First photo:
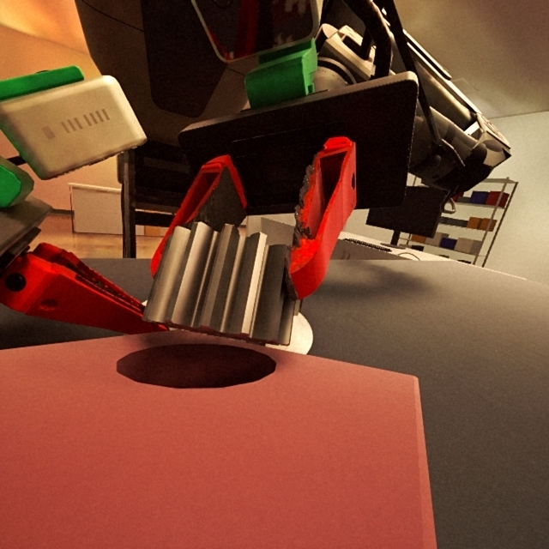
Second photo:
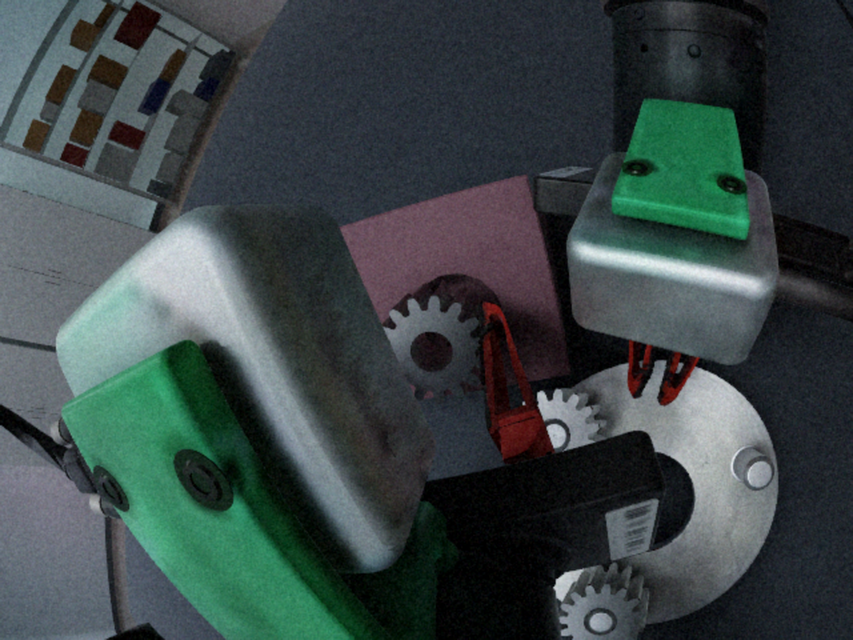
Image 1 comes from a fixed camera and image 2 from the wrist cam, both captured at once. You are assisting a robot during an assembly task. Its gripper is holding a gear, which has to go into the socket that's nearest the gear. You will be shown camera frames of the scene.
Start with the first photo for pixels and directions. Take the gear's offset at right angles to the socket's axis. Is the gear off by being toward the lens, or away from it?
Toward the lens, 1.7 mm.
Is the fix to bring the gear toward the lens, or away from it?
Away from the lens, 1.7 mm.
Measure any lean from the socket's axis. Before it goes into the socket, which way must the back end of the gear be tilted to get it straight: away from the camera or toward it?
The back end must be tilted 12.2° toward the camera.
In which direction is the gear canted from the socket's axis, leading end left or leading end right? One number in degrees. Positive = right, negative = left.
-7.6
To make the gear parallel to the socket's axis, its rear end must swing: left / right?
Left
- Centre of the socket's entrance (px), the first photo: [202, 359]
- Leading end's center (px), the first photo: [219, 334]
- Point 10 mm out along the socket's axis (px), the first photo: [205, 325]
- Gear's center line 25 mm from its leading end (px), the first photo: [236, 256]
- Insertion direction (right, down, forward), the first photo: [-0.08, 0.99, -0.07]
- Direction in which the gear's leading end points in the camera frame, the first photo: [-0.16, 0.94, -0.30]
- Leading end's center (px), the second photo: [442, 330]
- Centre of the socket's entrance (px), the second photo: [455, 324]
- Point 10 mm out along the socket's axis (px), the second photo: [449, 325]
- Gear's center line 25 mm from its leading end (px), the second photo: [431, 351]
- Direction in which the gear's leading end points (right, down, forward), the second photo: [0.19, -0.29, 0.94]
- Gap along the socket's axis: 7.8 mm
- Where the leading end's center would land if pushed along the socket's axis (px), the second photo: [446, 329]
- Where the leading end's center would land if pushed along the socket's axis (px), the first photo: [216, 361]
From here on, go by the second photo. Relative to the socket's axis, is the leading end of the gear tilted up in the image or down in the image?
Up
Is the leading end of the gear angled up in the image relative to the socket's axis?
Yes
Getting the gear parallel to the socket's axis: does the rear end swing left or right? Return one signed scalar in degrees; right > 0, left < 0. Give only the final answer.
-5.1
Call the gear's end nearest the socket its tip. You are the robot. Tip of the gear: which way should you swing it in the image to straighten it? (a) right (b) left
a
